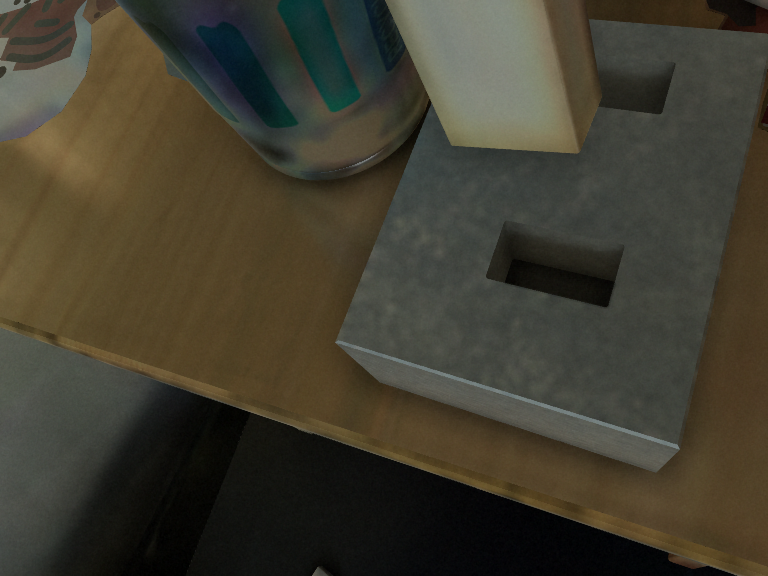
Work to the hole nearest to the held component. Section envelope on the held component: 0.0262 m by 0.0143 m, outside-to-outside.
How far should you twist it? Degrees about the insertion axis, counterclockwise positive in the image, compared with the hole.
+2
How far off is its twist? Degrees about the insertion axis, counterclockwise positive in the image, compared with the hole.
-2
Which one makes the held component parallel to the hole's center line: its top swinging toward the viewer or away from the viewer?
toward
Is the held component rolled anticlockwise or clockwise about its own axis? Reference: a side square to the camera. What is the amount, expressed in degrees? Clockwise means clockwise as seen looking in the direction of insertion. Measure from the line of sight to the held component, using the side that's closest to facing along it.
32° clockwise
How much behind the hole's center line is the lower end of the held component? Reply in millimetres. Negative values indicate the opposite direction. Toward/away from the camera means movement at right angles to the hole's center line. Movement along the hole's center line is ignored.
16.4
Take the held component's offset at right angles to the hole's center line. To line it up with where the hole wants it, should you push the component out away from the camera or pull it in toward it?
Pull in
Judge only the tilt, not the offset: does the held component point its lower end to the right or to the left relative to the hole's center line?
right
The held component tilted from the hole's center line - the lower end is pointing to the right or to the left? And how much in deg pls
8° right
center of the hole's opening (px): (553, 261)
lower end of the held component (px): (524, 122)
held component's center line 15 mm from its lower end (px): (504, 61)
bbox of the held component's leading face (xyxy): [450, 94, 603, 155]
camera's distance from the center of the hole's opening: 14.6 cm
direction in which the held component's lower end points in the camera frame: [0.39, 0.51, 0.76]
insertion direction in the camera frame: [0.26, 0.37, 0.89]
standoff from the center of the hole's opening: 29.8 mm
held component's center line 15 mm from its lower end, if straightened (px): (518, 69)
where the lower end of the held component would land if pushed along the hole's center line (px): (532, 199)
